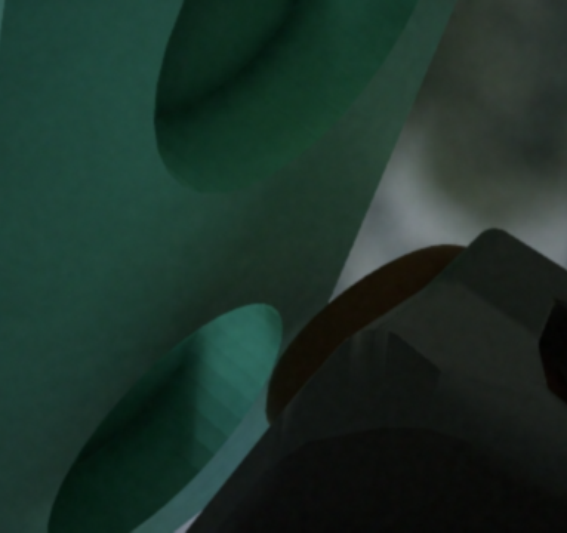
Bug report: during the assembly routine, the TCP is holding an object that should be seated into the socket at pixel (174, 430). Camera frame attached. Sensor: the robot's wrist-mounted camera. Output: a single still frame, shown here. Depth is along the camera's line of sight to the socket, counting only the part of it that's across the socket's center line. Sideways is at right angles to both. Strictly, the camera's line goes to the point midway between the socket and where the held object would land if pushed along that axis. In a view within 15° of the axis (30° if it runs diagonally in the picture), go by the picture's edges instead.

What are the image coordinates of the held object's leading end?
(371, 330)
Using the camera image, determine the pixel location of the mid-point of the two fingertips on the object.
(441, 368)
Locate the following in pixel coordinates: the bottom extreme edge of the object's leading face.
(266, 412)
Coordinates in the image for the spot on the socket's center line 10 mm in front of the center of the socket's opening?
(243, 493)
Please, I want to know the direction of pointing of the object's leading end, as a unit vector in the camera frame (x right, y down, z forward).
[-0.58, -0.71, 0.40]
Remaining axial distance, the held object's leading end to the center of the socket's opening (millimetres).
7 mm
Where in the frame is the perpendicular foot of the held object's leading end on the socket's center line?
(219, 471)
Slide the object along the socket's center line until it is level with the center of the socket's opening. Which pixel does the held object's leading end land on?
(329, 297)
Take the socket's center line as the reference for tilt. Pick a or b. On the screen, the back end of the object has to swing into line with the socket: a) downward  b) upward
b
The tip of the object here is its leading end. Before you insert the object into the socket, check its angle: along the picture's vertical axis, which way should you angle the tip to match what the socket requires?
Down
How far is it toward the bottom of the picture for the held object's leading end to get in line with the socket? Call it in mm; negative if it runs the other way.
+22
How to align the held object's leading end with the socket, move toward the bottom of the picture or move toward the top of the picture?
down
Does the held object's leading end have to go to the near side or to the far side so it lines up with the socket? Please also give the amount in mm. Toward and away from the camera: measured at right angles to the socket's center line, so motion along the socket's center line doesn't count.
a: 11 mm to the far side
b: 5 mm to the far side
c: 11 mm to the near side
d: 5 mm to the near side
c
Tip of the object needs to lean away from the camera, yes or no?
No
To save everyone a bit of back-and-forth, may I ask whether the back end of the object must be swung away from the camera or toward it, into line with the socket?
Away
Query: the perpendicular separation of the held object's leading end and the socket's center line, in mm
24
